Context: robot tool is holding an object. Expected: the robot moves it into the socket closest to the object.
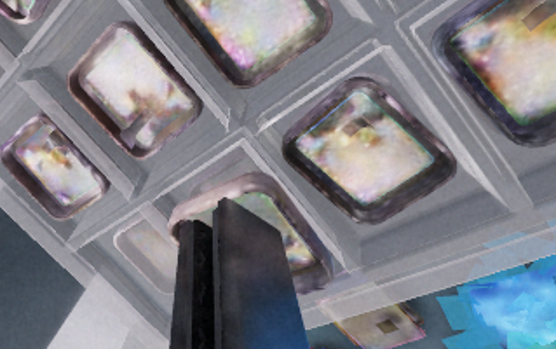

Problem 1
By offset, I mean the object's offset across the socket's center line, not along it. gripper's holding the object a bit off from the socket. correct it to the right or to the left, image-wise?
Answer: to the left

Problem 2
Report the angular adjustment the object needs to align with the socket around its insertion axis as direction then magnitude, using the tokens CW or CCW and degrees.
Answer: CCW 7

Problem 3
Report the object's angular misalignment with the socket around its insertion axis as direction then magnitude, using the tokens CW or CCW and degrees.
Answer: CW 7

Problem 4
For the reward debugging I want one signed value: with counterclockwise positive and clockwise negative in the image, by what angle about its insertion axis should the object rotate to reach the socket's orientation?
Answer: 7°

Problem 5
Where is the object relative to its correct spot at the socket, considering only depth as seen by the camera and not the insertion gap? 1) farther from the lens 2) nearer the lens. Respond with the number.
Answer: 2

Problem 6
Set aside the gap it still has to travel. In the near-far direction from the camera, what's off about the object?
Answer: It's too near the camera.

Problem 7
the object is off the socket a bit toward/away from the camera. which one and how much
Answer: toward, 15.8 mm

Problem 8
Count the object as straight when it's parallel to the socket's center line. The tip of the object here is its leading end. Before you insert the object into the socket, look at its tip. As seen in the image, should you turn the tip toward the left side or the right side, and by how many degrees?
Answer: The right side, 5 degrees

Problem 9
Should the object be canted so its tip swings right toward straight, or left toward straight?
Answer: Right

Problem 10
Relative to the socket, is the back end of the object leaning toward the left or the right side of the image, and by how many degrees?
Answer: Toward the right side, 5 degrees

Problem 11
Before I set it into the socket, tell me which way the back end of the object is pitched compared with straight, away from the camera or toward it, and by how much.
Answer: Away from the camera by 5°

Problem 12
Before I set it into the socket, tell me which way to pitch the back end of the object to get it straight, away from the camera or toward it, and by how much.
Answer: Toward the camera by 5°

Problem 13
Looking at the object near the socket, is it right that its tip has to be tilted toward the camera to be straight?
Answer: No
